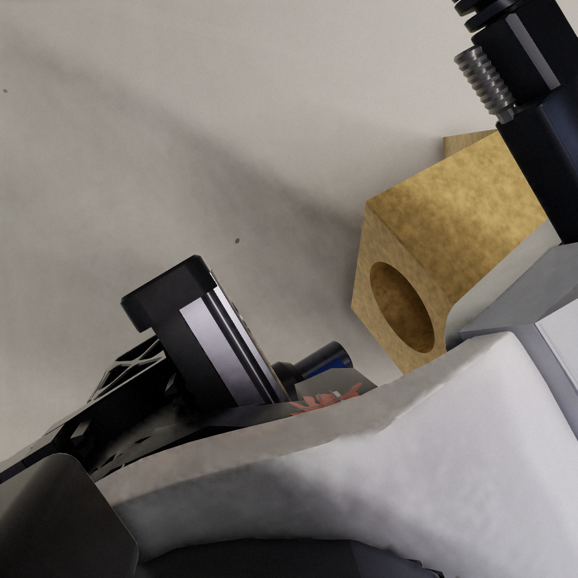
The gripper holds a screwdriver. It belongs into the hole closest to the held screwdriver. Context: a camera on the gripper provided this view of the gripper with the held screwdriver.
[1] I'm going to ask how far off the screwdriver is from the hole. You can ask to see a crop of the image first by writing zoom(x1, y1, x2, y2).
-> zoom(270, 200, 510, 440)
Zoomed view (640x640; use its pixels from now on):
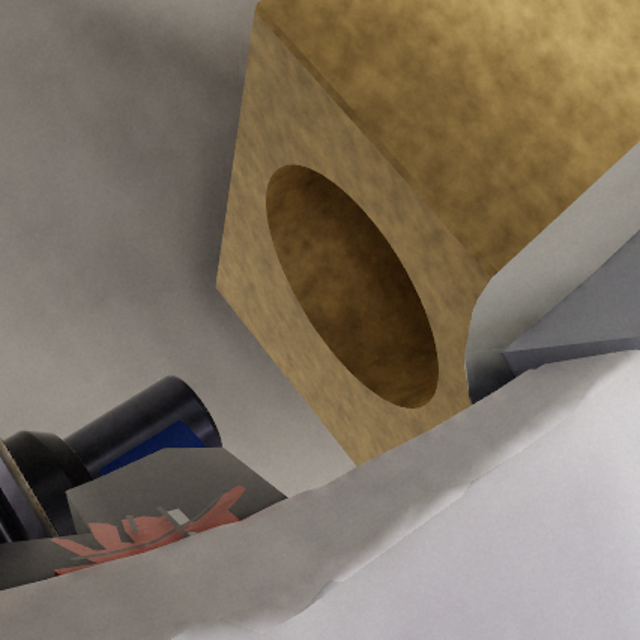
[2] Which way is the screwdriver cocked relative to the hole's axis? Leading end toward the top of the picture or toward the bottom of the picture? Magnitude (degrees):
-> up, 1 degree
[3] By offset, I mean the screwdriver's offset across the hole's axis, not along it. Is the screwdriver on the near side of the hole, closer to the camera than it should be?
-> Yes
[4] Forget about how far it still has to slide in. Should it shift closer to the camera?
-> No
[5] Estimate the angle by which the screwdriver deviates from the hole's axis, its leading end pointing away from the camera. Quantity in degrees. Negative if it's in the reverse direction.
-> 1
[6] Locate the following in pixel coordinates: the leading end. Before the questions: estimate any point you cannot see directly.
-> [194, 415]
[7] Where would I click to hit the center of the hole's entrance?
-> [348, 287]
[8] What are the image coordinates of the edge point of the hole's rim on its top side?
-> [274, 170]
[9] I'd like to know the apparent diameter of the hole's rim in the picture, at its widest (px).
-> 278 px
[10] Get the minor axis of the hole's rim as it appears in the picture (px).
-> 108 px
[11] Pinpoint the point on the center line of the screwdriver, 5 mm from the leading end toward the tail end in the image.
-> [155, 439]
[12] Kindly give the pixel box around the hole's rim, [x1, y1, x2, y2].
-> [266, 164, 438, 408]
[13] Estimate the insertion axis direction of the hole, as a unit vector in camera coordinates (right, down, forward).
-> [0.84, -0.47, 0.26]
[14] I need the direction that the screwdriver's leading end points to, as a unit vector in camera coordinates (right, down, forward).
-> [0.84, -0.48, 0.27]
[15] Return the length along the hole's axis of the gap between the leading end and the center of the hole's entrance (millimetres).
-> 23.1 mm
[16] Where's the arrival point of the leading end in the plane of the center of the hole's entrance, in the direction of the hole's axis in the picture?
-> [368, 309]
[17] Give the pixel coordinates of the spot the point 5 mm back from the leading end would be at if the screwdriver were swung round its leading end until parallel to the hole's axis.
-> [155, 438]
